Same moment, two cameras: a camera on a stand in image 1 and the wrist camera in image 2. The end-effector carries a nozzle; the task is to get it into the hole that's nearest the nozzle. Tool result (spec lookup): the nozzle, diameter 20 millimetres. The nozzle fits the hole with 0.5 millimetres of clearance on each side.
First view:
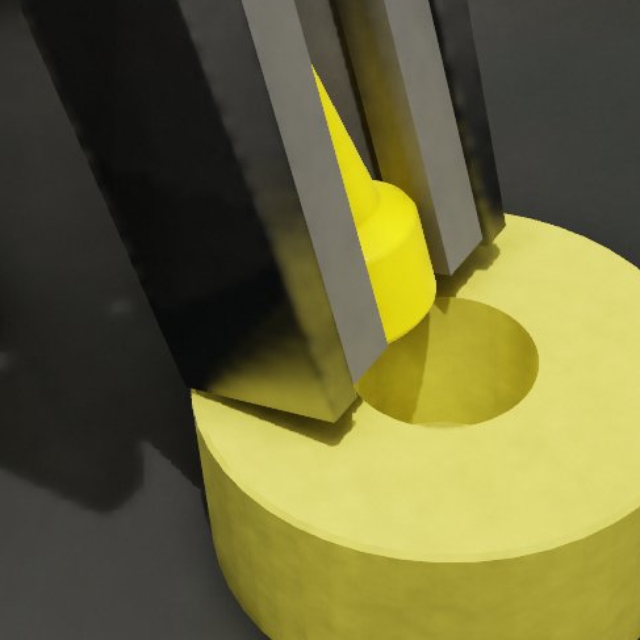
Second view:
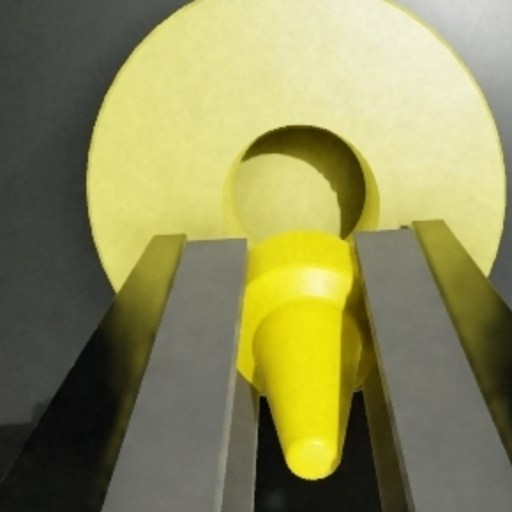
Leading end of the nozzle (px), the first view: x=350, y=308
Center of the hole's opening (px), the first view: x=441, y=359
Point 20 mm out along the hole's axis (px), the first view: x=439, y=215
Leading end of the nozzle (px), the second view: x=304, y=297
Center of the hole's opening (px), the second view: x=301, y=207
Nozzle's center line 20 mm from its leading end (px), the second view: x=309, y=379
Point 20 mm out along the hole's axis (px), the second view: x=302, y=230
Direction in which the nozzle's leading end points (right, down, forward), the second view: [-0.09, -0.51, 0.85]
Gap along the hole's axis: 0.2 cm
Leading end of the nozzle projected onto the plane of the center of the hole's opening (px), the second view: x=304, y=293
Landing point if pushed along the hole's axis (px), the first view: x=351, y=321
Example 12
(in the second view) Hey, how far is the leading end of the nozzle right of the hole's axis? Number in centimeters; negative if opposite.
0.0
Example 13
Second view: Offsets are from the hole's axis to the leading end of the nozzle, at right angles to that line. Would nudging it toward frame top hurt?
No
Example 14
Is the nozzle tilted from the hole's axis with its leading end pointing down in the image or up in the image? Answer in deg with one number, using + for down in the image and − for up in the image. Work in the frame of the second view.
-13
